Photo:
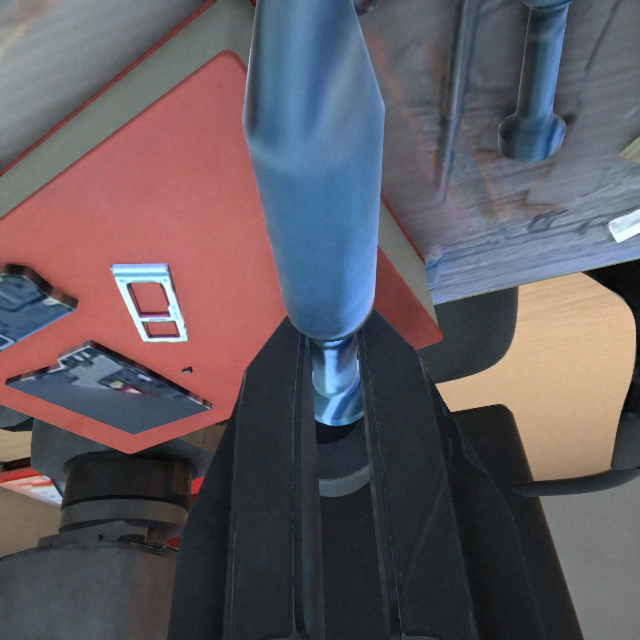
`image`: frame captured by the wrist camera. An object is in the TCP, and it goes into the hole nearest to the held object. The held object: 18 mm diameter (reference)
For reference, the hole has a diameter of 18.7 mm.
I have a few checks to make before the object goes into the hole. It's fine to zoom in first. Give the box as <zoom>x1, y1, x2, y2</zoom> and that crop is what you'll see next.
<zoom>200, 180, 490, 470</zoom>
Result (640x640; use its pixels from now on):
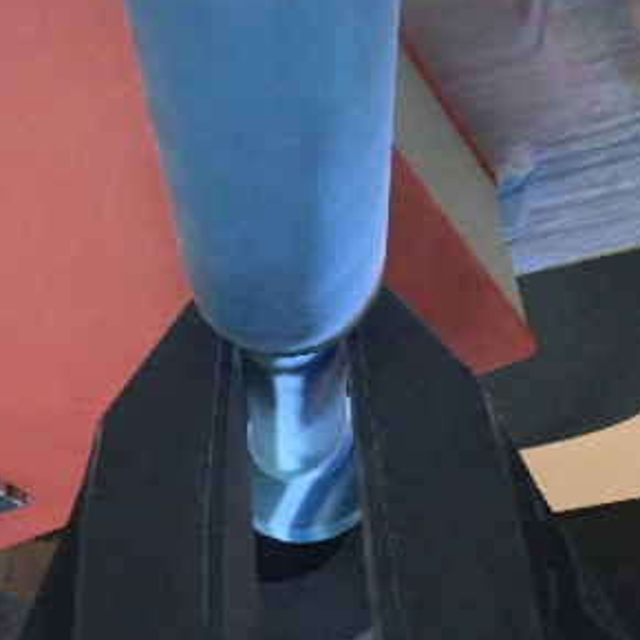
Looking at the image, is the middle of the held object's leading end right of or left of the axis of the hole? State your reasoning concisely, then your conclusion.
Leading end at (301,462), hole at (271,492)
Gap along the axis ≈ 2.3 mm
Pushed straight in, it lands at (302,467)
Its miss has a component of 31.6 px right
Scale that way ≈ 9.43 px/mm
Offset = 31.6 / 9.43 = 3.4 mm
Final answer: right
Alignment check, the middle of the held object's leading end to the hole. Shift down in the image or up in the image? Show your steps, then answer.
Leading end at (301,462), hole at (271,492)
Gap along the axis ≈ 2.3 mm
Pushed straight in, it lands at (302,467)
Its miss has a component of 24.2 px up in the image
Scale that way ≈ 9.26 px/mm
Offset = 24.2 / 9.26 = 2.6 mm
Final answer: down
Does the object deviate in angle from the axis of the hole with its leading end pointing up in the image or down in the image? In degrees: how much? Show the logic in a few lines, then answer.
Leading end at (301,462)
50 mm back along its center line: (286,176)
If it were straight, that would be at (279,250)
The difference has a component of 76.8 px up in the image
At about 13.97 px/mm, that's 76.8 / 13.97 = 5.5 mm
Its tail end leans asin(5.5 / 50) = 6° that way, so its leading end points down in the image
Final answer: 6° down
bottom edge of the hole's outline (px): (271,583)
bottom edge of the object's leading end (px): (302,544)
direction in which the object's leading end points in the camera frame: [0.05, 0.49, 0.87]
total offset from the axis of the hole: 4.2 mm
